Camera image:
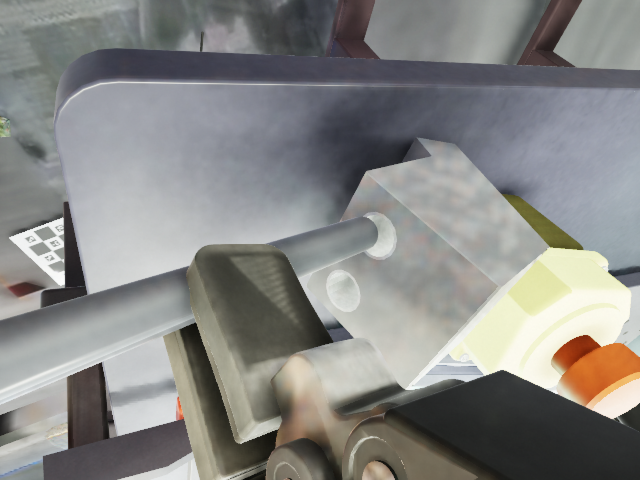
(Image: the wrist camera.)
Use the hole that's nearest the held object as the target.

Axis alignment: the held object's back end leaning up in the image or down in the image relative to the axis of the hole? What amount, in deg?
1° up
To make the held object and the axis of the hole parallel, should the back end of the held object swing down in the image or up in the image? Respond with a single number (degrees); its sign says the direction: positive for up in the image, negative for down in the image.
-1
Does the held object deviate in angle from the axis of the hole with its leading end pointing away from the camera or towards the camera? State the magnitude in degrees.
8° away
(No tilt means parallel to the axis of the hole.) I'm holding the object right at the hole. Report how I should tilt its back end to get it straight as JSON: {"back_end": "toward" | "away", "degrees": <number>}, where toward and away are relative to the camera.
{"back_end": "away", "degrees": 8}
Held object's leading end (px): (365, 232)
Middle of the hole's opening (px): (376, 236)
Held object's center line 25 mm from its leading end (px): (323, 248)
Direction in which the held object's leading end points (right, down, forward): [0.56, -0.19, 0.80]
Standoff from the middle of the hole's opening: 5.0 mm
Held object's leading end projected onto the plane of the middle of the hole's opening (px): (374, 229)
